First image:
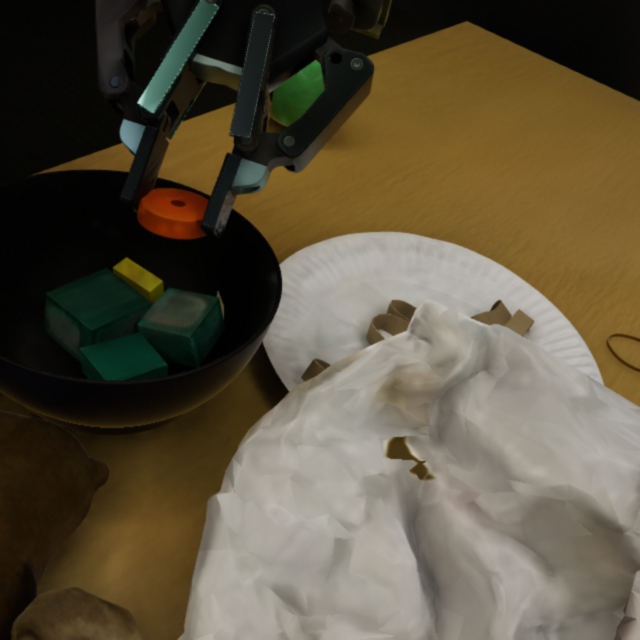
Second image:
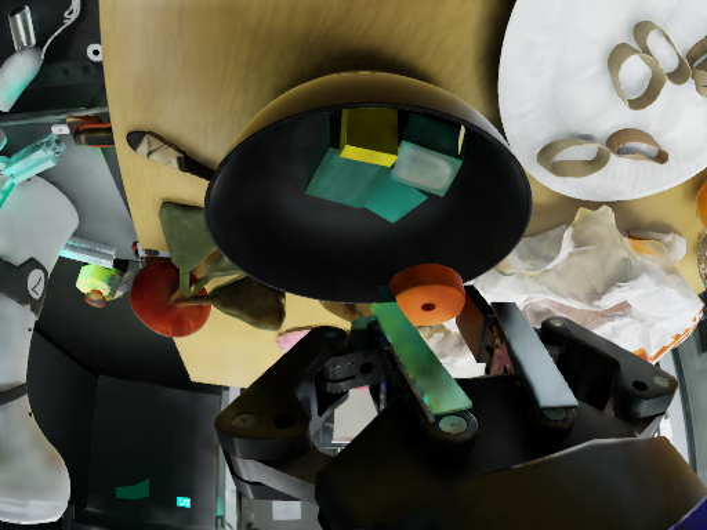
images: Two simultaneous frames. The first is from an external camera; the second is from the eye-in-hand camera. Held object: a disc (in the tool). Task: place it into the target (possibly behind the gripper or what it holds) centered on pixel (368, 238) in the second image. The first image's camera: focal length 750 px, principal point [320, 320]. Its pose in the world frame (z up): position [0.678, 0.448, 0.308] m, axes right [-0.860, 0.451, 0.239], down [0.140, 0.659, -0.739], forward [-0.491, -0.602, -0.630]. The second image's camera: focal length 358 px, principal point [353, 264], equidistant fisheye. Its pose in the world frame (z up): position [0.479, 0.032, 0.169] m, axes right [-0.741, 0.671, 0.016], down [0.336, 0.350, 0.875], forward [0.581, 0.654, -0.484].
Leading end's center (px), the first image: [174, 222]
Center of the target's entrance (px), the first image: [115, 261]
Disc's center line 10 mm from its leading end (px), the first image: [177, 204]
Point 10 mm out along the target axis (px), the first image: [117, 245]
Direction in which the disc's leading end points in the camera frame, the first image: [-0.23, 0.84, 0.50]
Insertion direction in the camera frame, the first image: [-0.24, 0.74, 0.63]
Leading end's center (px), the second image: [425, 287]
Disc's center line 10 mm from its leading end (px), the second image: [427, 305]
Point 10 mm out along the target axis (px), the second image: [369, 255]
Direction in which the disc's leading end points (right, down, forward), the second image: [0.03, -0.79, 0.62]
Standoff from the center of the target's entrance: 30.9 mm
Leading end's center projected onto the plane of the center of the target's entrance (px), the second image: [418, 232]
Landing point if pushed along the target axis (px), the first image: [167, 272]

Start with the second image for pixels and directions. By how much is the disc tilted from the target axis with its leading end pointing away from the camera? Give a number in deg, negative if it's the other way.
9.5

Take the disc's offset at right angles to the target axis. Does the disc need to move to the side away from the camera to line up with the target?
Yes

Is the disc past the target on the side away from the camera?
No

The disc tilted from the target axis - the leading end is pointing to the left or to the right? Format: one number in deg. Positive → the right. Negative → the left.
1.5

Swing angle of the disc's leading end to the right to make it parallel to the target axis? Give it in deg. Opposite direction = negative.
-1.5
